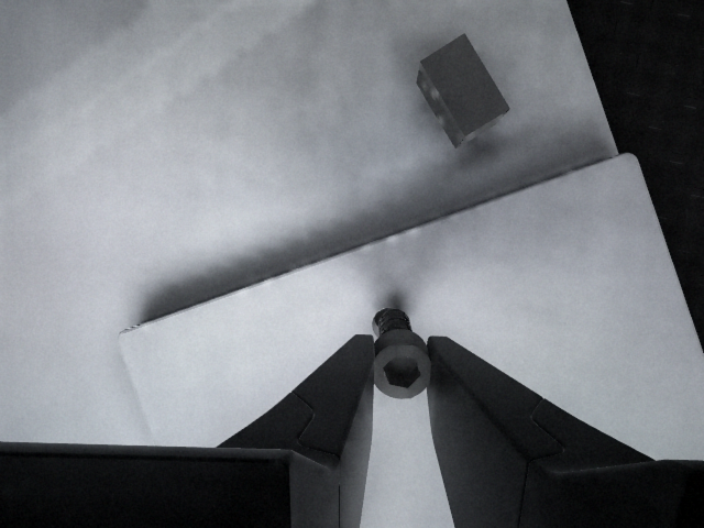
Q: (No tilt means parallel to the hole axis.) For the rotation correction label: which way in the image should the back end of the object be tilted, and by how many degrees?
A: Left, 3°

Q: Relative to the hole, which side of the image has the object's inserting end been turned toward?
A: Left

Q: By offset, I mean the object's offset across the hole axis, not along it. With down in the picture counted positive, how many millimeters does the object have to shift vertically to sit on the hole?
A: 1.1 mm

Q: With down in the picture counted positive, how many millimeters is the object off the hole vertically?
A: -1.1 mm

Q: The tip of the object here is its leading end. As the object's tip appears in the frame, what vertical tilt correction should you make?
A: Tip tilted down

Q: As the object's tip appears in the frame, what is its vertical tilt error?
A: Tip tilted up

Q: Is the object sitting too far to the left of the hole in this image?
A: No

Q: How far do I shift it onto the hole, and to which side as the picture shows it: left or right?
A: 1.3 mm to the left
